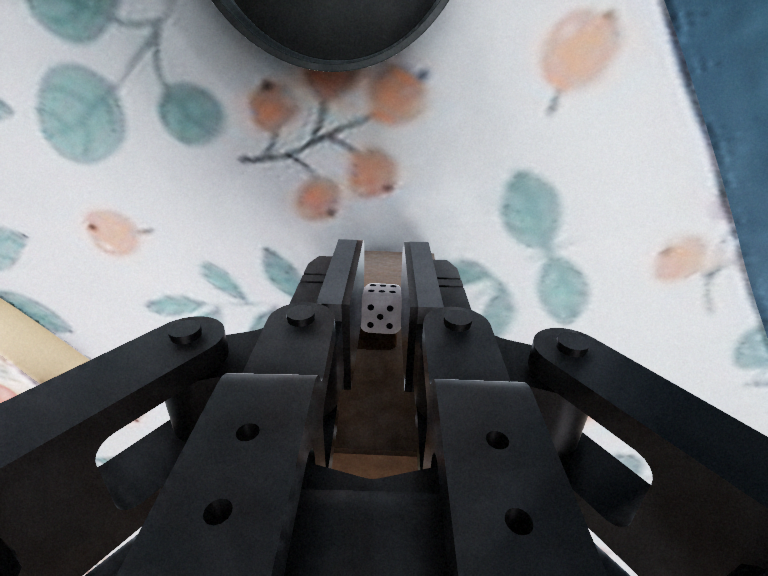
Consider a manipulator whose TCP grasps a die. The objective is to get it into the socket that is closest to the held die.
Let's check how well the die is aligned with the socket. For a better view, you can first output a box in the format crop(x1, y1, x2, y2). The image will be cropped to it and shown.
crop(300, 260, 430, 390)
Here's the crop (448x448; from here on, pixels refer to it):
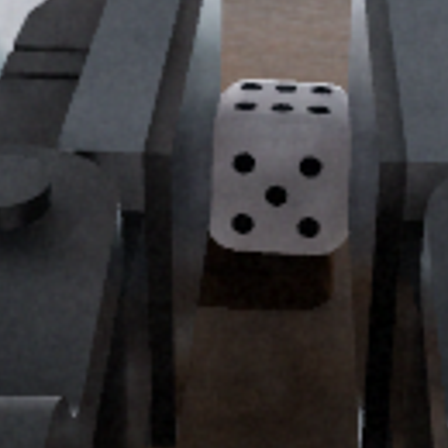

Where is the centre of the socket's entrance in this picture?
[250, 257]

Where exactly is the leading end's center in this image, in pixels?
[280, 230]

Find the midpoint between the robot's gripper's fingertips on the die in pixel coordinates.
[283, 81]

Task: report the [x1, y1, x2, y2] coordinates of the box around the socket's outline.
[158, 207, 333, 312]

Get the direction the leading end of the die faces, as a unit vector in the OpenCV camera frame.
[-0.03, 0.93, 0.36]

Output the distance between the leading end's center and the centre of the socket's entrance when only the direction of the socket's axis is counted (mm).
3 mm

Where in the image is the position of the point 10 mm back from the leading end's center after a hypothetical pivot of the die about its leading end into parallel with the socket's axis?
[283, 131]

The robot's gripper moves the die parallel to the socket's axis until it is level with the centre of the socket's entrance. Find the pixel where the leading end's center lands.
[279, 257]

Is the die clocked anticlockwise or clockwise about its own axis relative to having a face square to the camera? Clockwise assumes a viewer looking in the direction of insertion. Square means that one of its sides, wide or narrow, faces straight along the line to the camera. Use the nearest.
Clockwise

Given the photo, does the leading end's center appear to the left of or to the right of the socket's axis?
Right

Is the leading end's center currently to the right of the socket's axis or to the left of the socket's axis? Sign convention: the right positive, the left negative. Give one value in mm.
3

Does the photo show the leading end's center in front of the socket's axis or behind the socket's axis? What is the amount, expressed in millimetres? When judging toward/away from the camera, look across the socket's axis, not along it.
0 mm

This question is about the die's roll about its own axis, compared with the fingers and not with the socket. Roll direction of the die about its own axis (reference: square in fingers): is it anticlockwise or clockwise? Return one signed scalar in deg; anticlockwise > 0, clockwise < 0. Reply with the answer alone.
-4

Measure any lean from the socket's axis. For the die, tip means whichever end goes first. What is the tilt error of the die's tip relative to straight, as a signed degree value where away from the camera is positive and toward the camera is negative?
-9°

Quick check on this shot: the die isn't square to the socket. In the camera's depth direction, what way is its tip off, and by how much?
Toward the camera, 9°
